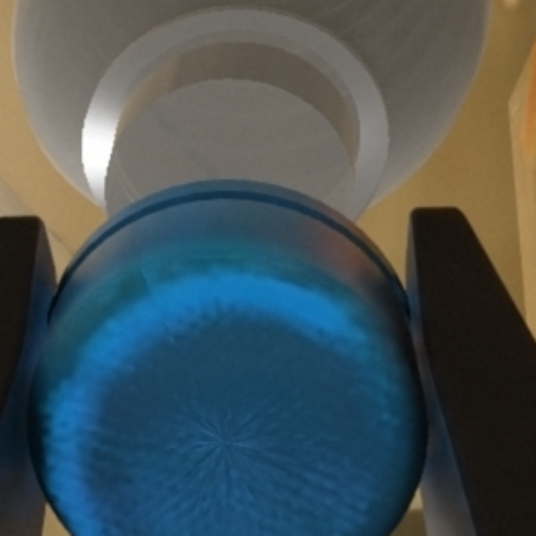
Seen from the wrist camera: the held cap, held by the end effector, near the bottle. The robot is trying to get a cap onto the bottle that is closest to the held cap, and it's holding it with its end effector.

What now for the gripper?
Swing the cap's back end 9° away from the camera, pivoting on its leading end. Shift the cap 2 mm away from the camera. Then guide it straight on.
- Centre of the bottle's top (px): (228, 191)
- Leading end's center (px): (228, 355)
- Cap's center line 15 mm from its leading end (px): (226, 435)
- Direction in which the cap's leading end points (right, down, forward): [0.12, -0.33, 0.94]
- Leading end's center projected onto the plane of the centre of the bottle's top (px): (230, 176)
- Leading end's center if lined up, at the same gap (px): (226, 373)
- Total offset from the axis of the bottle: 2 mm
